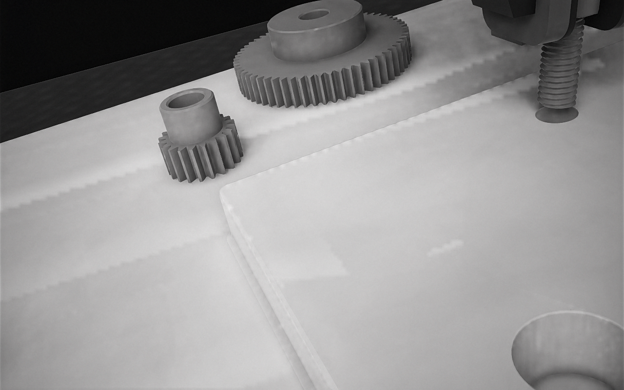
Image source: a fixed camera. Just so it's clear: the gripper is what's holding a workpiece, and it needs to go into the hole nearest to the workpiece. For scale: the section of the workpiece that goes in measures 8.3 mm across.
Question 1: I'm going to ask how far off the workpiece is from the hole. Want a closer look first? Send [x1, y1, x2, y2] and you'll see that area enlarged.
[470, 30, 610, 170]
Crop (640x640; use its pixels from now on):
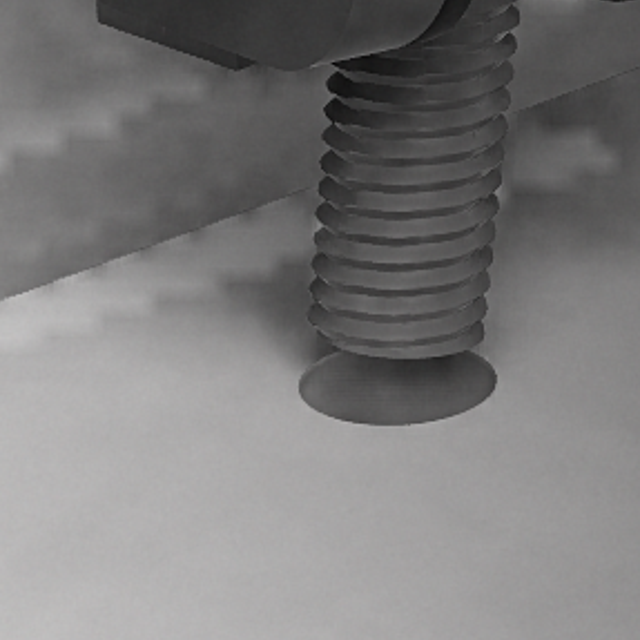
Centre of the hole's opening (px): (396, 380)
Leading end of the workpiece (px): (394, 329)
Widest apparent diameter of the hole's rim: 194 px
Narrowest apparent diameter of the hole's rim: 82 px
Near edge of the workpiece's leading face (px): (394, 360)
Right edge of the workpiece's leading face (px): (485, 332)
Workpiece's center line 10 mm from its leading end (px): (413, 131)
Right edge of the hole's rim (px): (495, 376)
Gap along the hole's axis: 3 mm
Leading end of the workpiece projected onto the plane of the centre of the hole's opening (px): (394, 376)
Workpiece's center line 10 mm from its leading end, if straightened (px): (394, 138)
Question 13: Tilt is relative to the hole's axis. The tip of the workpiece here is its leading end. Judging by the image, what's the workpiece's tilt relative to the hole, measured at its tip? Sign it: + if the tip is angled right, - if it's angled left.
-5°
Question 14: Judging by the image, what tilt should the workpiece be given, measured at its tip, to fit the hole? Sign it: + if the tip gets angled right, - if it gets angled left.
5°
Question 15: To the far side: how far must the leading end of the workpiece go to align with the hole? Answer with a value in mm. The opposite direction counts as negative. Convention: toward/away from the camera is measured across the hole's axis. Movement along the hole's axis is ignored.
0
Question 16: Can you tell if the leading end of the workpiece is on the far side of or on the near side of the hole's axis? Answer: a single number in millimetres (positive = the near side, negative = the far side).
0
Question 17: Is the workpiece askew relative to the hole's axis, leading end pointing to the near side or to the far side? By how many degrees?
Near side, 5°
